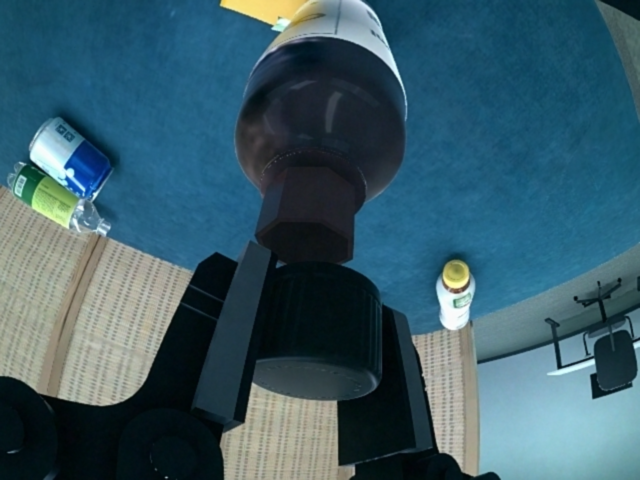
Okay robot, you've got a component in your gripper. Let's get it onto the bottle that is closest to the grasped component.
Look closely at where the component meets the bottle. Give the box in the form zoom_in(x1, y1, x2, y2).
zoom_in(180, 150, 480, 450)
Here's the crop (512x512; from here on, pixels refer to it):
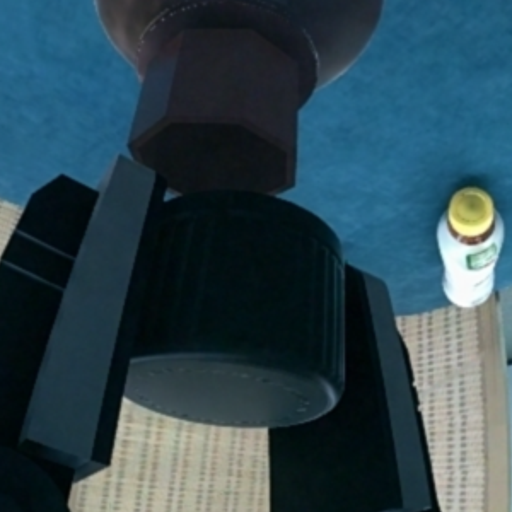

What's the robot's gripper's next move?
Swing the component's tail end 12° to the far side, pivoting on its leading end. Shift the component 5 mm left and 4 mm to the near side. Then slide it straight on.

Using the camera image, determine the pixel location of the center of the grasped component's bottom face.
x=235, y=263

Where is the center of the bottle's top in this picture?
x=213, y=167

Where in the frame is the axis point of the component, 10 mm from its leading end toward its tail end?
x=227, y=328

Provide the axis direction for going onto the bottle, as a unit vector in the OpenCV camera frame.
[0.09, -0.83, 0.55]

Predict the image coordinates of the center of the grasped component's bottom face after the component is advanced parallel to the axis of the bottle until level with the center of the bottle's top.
x=243, y=185

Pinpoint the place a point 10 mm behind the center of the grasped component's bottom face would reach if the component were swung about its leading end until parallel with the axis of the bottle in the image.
x=228, y=333
